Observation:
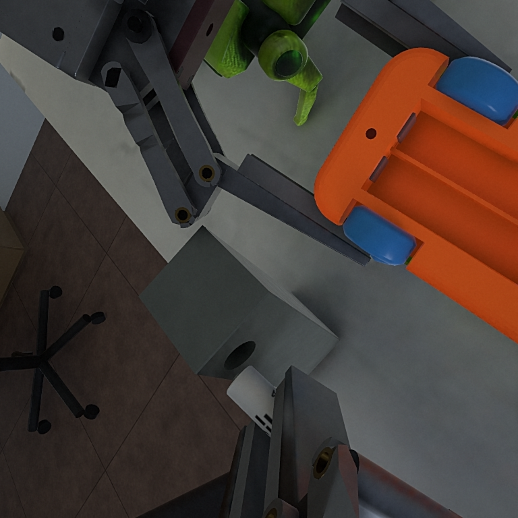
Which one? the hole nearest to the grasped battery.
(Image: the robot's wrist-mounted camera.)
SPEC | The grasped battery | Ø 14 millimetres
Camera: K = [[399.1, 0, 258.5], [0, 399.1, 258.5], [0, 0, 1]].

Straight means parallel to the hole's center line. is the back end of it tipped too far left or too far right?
right
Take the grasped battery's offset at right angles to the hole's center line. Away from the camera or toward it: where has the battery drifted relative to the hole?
Away from it
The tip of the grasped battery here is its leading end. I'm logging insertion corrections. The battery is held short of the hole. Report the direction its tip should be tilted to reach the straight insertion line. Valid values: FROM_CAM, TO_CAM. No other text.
FROM_CAM
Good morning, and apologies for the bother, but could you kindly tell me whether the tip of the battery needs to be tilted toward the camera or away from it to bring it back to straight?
Away
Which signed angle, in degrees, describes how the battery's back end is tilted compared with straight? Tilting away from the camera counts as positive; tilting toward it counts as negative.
+13.9°
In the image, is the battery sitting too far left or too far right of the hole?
Left
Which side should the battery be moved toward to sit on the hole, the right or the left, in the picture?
right
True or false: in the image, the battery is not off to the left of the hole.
False
